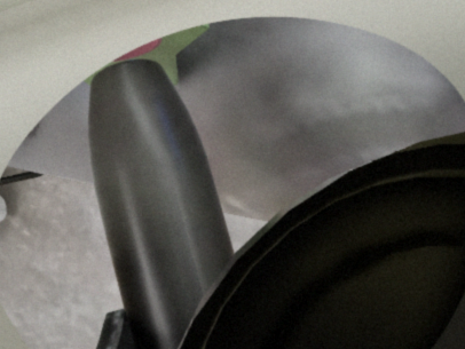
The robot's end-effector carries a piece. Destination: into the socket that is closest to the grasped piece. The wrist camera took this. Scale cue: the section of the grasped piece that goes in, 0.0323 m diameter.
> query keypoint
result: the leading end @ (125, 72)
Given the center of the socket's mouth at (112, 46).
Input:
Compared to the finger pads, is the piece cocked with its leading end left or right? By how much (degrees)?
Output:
0.5° right
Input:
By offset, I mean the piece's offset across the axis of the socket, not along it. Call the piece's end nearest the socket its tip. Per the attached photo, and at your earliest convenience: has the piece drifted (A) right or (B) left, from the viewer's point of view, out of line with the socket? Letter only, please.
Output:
A
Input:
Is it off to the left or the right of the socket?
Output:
right
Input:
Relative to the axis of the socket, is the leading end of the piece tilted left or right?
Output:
Left
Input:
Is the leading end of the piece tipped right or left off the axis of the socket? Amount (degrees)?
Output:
5.4° left
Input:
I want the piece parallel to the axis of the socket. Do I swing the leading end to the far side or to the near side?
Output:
Near side
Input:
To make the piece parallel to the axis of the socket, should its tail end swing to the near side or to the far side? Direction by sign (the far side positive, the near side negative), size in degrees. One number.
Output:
3.9
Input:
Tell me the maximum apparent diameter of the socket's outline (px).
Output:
92
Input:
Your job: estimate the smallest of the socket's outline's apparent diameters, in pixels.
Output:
30
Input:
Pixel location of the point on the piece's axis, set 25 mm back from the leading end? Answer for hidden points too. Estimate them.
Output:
(142, 140)
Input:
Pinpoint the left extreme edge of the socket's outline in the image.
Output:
(66, 53)
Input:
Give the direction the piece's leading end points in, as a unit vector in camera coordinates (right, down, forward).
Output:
[-0.26, -0.95, 0.19]
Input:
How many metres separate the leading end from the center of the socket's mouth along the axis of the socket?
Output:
0.0105 m
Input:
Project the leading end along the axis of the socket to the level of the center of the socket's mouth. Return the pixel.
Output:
(121, 43)
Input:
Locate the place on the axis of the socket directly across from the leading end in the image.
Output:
(116, 74)
